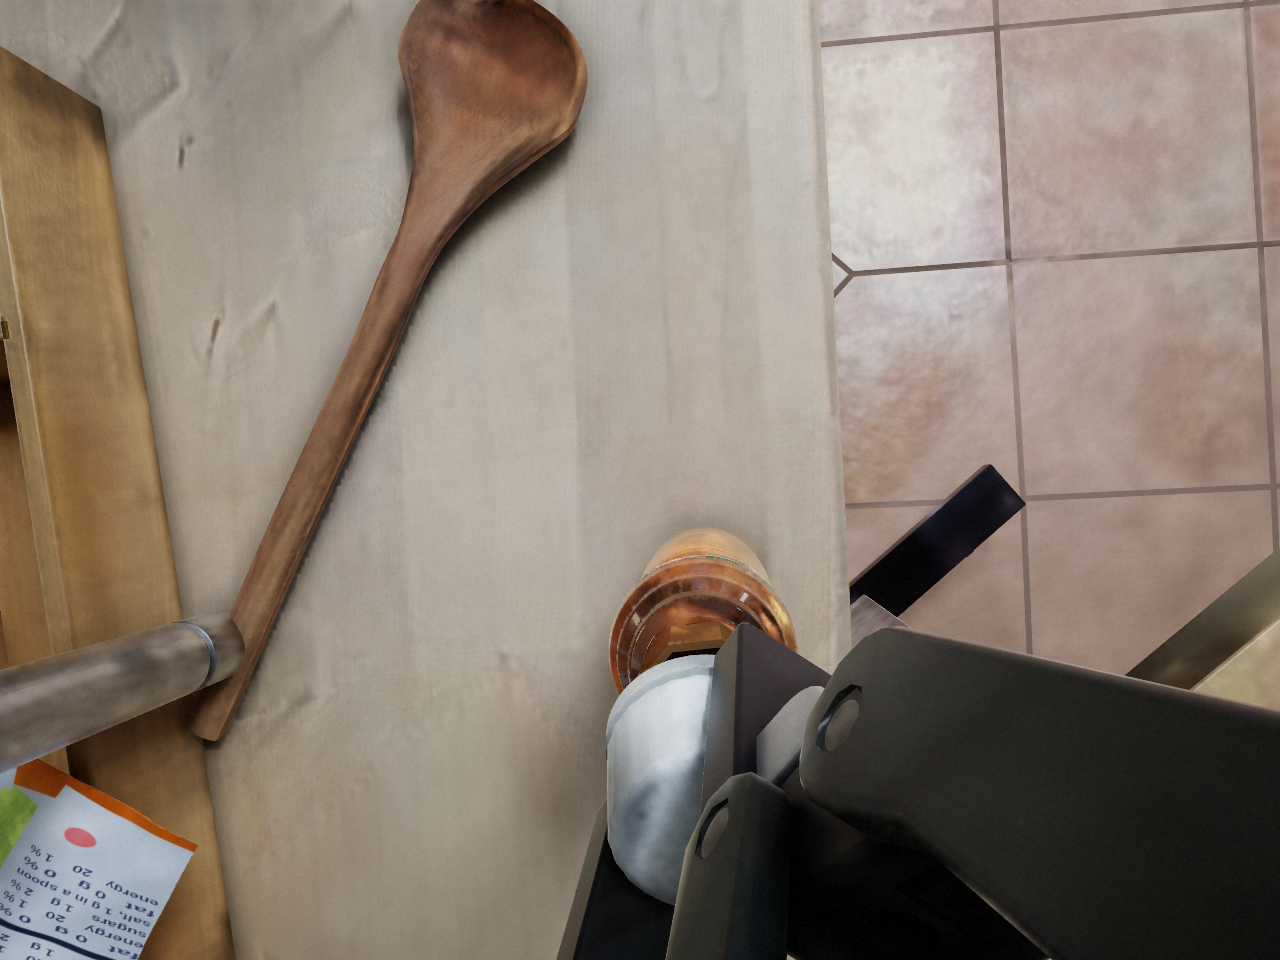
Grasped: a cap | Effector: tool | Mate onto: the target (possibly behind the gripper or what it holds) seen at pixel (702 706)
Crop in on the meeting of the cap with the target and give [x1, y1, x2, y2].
[540, 560, 900, 920]
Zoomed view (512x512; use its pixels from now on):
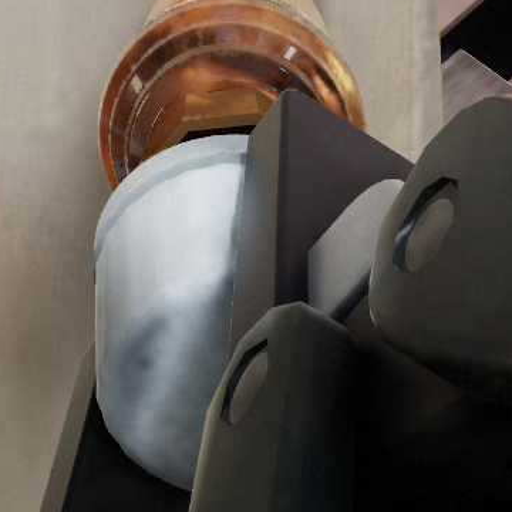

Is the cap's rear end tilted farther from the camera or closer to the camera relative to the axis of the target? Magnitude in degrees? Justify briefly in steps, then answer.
If it were straight, the cap would be seen about 19° from end-on
It's seen about 40° from end-on
Its rear end leans 40 - 19 = 21° farther from the camera, so its leading end points closer to the camera
So: Farther, 21°

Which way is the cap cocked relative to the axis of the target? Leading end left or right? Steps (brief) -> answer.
Leading end at (230, 248)
10 mm back along its center line: (238, 315)
If it were straight, that would be at (230, 282)
The difference has a component of 6.8 px right
At about 10.07 px/mm, that's 6.8 / 10.07 = 0.7 mm
Its rear end leans asin(0.7 / 10) = 4° that way, so its leading end points left
So: Left

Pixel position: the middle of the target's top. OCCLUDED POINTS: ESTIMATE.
(230, 208)

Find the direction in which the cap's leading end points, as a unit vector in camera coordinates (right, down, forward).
[0.00, -0.36, 0.93]

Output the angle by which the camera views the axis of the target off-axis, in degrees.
17°

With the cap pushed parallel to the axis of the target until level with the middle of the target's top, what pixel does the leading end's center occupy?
(229, 207)
